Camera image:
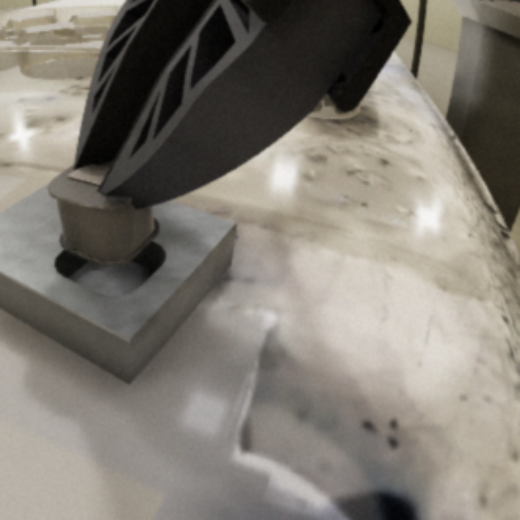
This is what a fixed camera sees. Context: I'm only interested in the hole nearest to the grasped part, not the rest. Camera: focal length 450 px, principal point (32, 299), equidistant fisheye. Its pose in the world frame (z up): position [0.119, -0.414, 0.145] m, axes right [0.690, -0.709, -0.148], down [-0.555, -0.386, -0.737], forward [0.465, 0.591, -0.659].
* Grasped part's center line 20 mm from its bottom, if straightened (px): (106, 176)
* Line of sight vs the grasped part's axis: 54 degrees
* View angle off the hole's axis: 53 degrees
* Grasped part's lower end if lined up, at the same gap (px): (109, 231)
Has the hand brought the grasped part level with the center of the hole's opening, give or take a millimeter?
No
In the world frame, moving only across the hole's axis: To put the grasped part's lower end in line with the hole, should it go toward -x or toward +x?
+x
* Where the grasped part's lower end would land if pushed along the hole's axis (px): (111, 261)
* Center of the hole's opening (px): (110, 258)
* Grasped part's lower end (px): (109, 234)
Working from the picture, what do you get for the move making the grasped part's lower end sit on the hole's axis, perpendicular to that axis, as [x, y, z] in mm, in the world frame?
[1.1, 1.1, 0.0]
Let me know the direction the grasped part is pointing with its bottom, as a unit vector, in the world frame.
[0.07, -0.04, -1.00]
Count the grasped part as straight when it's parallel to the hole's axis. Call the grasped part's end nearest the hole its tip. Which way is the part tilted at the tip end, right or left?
Right
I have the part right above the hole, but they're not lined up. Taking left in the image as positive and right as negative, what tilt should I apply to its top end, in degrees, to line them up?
-4°
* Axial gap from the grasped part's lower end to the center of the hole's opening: 10.4 mm
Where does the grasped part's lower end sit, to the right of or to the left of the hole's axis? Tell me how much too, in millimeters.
Right, 0.2 mm
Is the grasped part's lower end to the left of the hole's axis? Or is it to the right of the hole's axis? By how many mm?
Right, 0.2 mm
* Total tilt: 4 degrees
